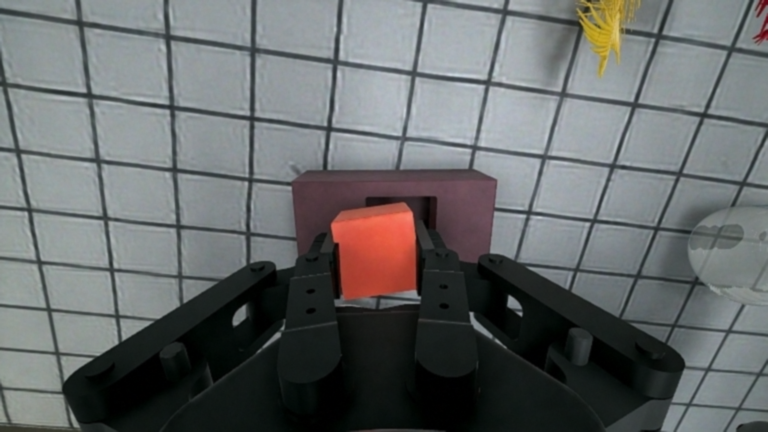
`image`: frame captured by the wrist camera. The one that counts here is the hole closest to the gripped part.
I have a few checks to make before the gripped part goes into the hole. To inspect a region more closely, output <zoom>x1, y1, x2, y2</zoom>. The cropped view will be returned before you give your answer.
<zoom>290, 90, 530, 330</zoom>
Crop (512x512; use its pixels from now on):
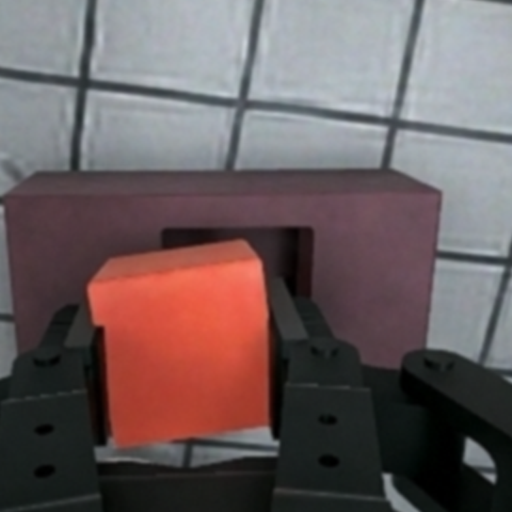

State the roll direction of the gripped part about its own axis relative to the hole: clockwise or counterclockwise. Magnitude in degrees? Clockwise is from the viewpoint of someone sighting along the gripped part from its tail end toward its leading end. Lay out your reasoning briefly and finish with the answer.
Across its leading end, its midline runs from [118, 326] to [255, 306]
Matched to the hole, that would run from [117, 317] to [255, 316]
So it's rolled about 8° counterclockwise
Final answer: Counterclockwise, 8°

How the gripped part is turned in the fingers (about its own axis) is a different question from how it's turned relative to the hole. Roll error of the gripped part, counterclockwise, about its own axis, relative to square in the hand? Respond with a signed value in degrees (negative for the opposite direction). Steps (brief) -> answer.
Across its leading end, its midline runs from [118, 326] to [255, 306]
Square in the fingers, that would run from [117, 319] to [255, 314]
So it's rolled about 7° counterclockwise
Final answer: 7

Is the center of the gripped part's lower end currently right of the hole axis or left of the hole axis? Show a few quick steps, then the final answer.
Leading end at [186, 316], hole at [236, 301]
Gap along the axis ≈ 3.7 mm
Pushed straight in, it lands at [186, 311]
Its miss has a component of 50.8 px left
Scale that way ≈ 3.85 px/mm
Offset = 50.8 / 3.85 = 13.2 mm
Final answer: Left

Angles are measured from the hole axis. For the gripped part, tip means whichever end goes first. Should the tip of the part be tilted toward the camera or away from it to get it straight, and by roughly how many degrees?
Toward the camera, 8°

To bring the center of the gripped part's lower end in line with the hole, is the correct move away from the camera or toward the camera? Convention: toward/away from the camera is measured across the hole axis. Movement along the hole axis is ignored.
Toward

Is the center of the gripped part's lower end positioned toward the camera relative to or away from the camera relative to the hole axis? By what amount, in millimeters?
Away, 1.1 mm

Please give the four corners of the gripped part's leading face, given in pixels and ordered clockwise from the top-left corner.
[106, 258], [245, 238], [263, 373], [129, 392]

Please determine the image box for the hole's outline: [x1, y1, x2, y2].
[159, 226, 314, 371]

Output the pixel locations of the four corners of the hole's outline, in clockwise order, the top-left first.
[159, 228], [314, 226], [307, 368], [162, 371]

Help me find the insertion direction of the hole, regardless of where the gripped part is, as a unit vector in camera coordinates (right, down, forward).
[-0.03, -0.29, 0.96]

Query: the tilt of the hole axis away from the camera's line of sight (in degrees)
20°

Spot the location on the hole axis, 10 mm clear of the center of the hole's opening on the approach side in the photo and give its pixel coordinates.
[239, 314]
